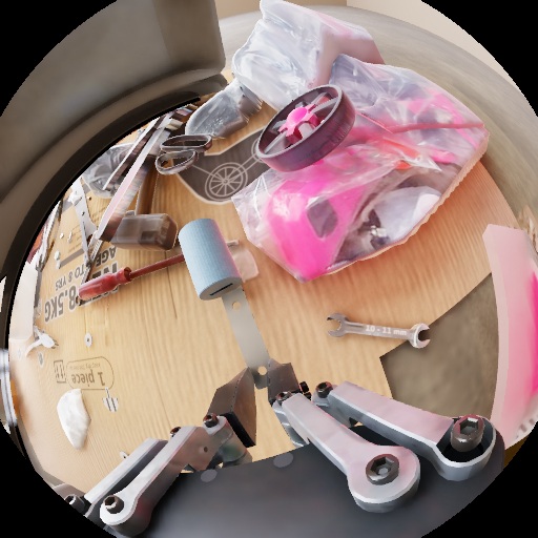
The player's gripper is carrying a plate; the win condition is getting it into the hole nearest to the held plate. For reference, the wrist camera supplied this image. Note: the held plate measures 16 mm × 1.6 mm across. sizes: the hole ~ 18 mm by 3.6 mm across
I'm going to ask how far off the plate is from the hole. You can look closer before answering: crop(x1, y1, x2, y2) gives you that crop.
crop(170, 250, 290, 370)
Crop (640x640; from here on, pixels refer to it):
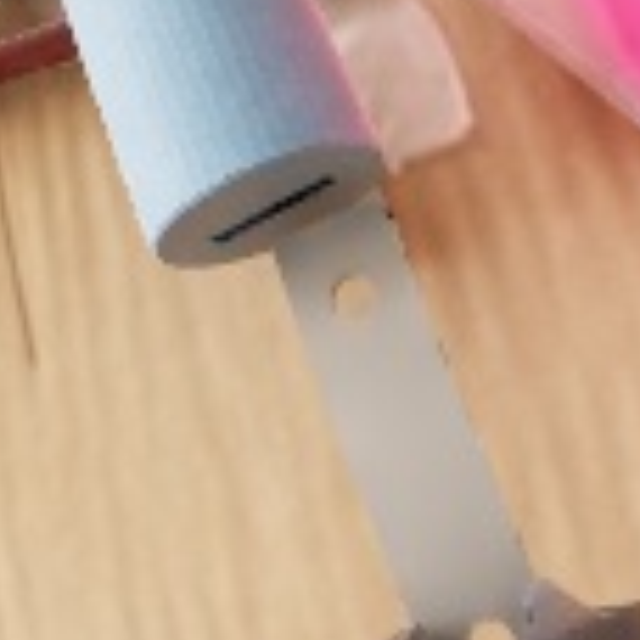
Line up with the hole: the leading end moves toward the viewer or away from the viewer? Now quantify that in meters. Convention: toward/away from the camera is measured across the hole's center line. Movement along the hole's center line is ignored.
Unclear from this view: probably between 0.0030 m toward and 0.0070 m away. A closer look or another angle would help.
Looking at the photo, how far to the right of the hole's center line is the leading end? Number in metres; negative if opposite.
+0.0058
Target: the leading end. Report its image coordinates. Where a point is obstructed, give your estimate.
x=325, y=221
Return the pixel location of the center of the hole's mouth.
x=272, y=210
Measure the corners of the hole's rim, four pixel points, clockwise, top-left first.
x=208, y=240, x=328, y=175, x=337, y=181, x=219, y=244
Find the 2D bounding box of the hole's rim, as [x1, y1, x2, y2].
[208, 175, 337, 244]
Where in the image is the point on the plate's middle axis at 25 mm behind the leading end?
x=393, y=401
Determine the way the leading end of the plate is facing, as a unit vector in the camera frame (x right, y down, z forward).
[-0.38, -0.85, 0.36]
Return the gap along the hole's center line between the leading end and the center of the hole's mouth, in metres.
0.0035 m
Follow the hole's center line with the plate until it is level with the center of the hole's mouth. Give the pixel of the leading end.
x=315, y=197
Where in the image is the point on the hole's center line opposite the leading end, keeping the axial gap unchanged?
x=282, y=235
